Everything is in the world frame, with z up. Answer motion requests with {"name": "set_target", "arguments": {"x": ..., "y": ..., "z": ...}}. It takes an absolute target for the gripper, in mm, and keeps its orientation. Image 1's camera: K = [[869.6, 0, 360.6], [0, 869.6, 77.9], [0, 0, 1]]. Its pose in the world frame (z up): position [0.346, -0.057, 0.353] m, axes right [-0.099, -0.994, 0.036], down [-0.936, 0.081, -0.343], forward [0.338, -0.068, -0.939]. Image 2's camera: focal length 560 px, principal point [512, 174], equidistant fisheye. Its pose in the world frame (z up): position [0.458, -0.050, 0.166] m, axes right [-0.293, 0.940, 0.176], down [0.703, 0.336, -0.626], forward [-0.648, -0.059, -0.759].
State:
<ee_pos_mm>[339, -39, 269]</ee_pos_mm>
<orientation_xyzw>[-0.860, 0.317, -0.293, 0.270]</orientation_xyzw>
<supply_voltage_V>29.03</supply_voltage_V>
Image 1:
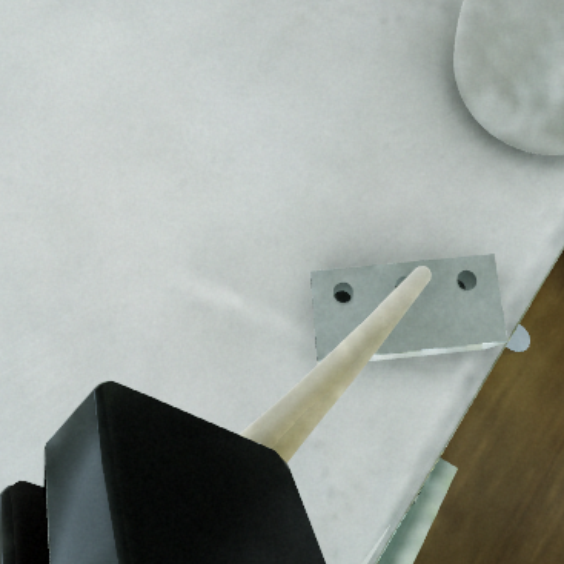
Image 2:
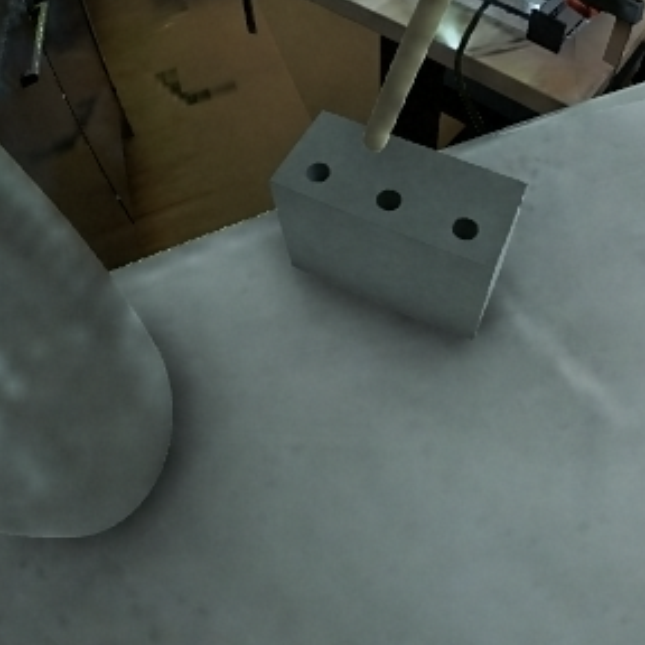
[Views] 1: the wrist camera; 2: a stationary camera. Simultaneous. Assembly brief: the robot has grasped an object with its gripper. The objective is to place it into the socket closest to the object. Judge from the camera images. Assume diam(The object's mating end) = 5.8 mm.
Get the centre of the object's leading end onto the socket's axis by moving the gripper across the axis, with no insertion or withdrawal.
{"name": "set_target", "arguments": {"x": 338, "y": -35, "z": 269}}
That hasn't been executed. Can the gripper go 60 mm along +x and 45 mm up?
{"name": "set_target", "arguments": {"x": 399, "y": -39, "z": 314}}
